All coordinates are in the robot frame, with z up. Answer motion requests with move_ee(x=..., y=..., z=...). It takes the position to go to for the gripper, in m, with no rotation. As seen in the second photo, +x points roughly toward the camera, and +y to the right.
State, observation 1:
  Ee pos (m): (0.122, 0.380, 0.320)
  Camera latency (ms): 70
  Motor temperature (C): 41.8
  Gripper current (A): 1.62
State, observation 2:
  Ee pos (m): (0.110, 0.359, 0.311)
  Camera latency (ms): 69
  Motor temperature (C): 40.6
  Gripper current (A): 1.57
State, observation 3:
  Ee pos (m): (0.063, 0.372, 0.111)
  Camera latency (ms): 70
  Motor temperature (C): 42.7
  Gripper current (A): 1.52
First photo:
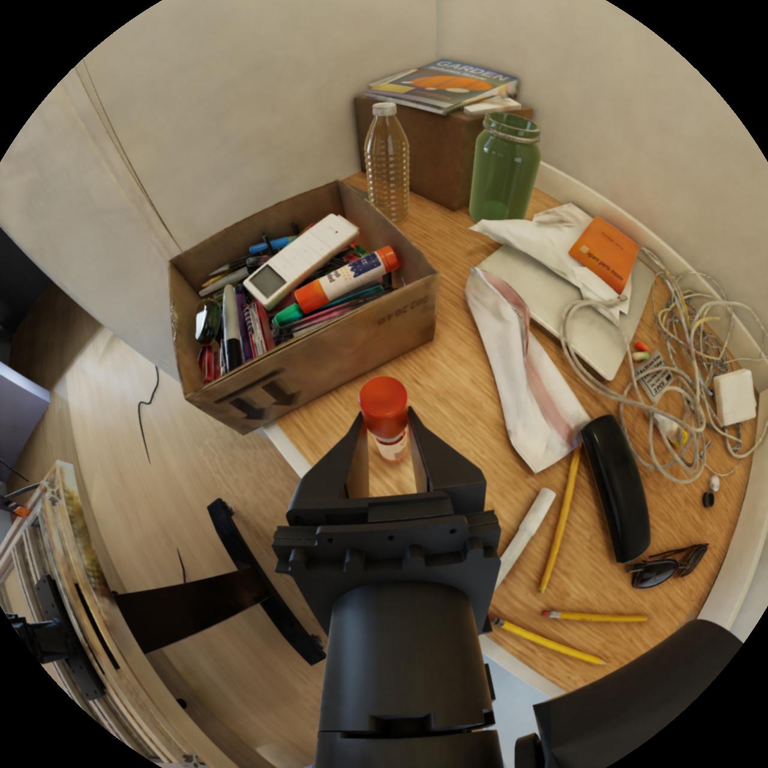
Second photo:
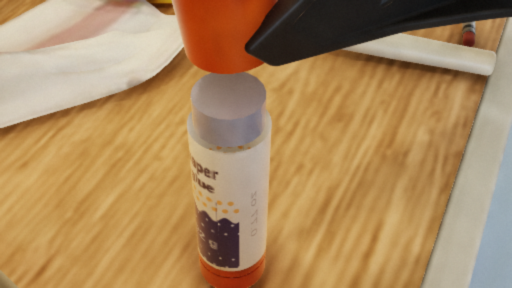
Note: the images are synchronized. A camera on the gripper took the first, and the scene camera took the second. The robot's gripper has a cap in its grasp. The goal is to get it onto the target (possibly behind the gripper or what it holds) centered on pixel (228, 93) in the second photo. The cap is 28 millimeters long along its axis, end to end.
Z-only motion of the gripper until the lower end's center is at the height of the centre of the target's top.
move_ee(x=0.063, y=0.372, z=0.093)
